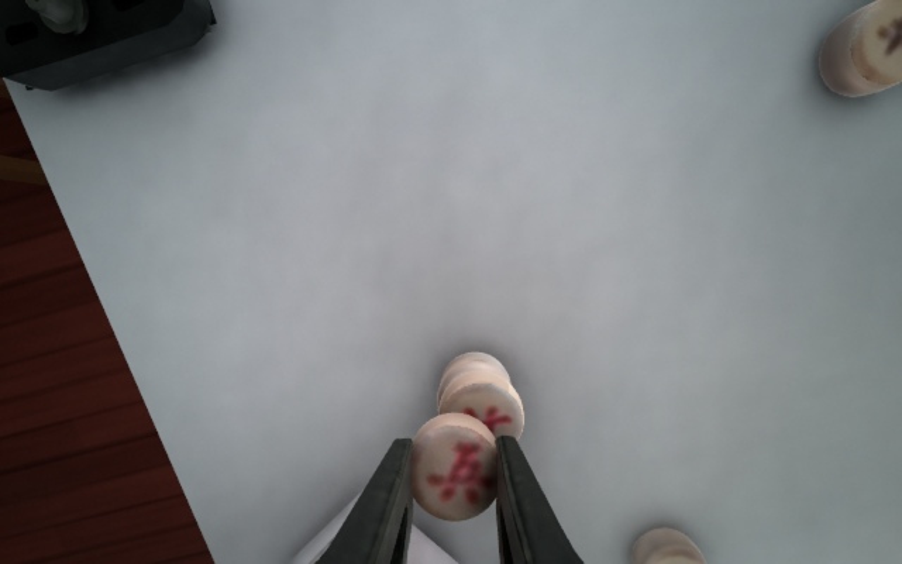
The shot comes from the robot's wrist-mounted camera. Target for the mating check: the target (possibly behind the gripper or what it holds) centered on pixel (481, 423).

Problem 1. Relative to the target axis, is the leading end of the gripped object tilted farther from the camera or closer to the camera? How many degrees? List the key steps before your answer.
If it were straight, the gripped object would be seen about 36° from end-on
It's seen about 26° from end-on
Its back end leans 36 - 26 = 10° closer to the camera, so its leading end points farther from the camera
=> Farther, 10 degrees
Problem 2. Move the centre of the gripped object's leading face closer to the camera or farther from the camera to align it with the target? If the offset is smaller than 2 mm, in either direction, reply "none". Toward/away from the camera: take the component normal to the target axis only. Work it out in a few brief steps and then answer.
Leading end at (454, 455), target at (481, 423)
Gap along the axis ≈ 3.5 mm
Pushed straight on, it lands at (454, 447)
Its miss has a component of 23.2 px farther from the camera
Scale that way ≈ 3.04 px/mm
Offset = 23.2 / 3.04 = 7.6 mm
=> Closer
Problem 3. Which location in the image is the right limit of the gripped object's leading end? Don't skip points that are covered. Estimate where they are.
(498, 453)
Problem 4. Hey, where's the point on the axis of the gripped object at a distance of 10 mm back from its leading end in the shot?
(454, 474)
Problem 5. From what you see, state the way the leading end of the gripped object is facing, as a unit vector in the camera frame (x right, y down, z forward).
[0.03, 0.03, 1.00]
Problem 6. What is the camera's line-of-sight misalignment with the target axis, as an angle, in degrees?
32 degrees
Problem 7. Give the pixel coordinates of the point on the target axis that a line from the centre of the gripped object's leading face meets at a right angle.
(482, 430)
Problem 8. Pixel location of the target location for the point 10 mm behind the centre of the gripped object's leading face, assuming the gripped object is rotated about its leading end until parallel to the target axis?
(454, 480)
